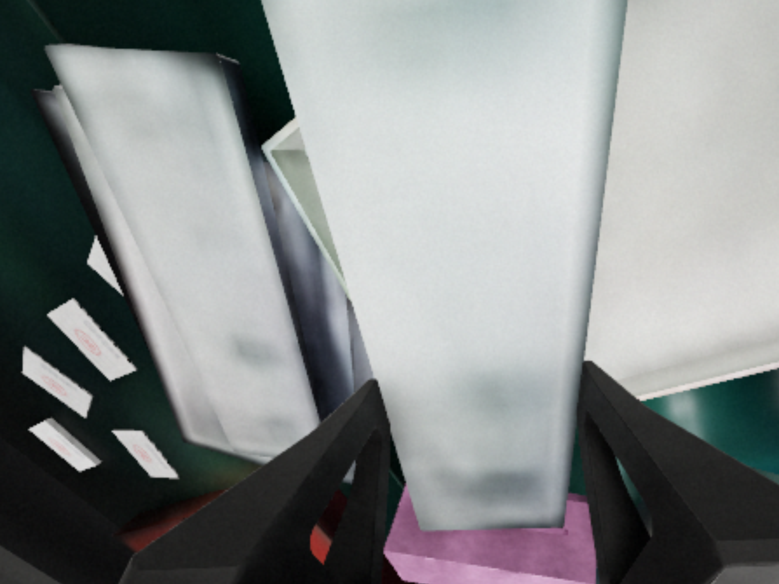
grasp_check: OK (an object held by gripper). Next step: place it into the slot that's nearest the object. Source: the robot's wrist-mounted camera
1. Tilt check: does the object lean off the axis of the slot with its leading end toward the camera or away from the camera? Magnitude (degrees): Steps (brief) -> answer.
Leading end at (491, 527)
50 mm back along its center line: (483, 433)
If it were straight, that would be at (487, 458)
The difference has a component of 27.4 px away from the camera
At about 2.51 px/mm, that's 27.4 / 2.51 = 10.9 mm
Its tail end leans asin(10.9 / 50) = 13° that way, so its leading end points toward the camera
So: Toward, 13°
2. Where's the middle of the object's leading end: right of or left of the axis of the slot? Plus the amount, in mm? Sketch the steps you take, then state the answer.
Leading end at (491, 527), slot at (497, 522)
Gap along the axis ≈ 6.7 mm
Pushed straight in, it lands at (492, 534)
Its miss has a component of 6.3 px left
Scale that way ≈ 2.29 px/mm
Offset = 6.3 / 2.29 = 2.8 mm
So: Left, 2.8 mm
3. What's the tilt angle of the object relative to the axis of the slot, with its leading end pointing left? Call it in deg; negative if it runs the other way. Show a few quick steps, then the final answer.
Leading end at (491, 527)
50 mm back along its center line: (483, 433)
If it were straight, that would be at (487, 458)
The difference has a component of 2.9 px left
At about 3.13 px/mm, that's 2.9 / 3.13 = 0.9 mm
Its tail end leans asin(0.9 / 50) = 1° that way, so its leading end points right
So: -1
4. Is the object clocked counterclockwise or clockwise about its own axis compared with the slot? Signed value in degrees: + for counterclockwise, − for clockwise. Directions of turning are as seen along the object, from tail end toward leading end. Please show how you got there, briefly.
Across its leading end, its midline runs from (421, 529) to (563, 525)
Matched to the slot, that would run from (424, 519) to (563, 535)
So it's rolled about 10° counterclockwise
So: 10
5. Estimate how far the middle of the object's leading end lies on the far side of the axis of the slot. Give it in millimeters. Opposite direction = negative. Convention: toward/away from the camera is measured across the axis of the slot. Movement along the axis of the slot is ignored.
-5.4
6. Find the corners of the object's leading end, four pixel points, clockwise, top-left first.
(421, 527), (563, 523), (563, 527), (421, 531)
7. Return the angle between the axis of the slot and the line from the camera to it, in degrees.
26°
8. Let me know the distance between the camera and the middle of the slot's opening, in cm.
17.6 cm
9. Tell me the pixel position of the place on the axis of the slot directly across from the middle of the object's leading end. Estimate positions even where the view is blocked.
(497, 515)
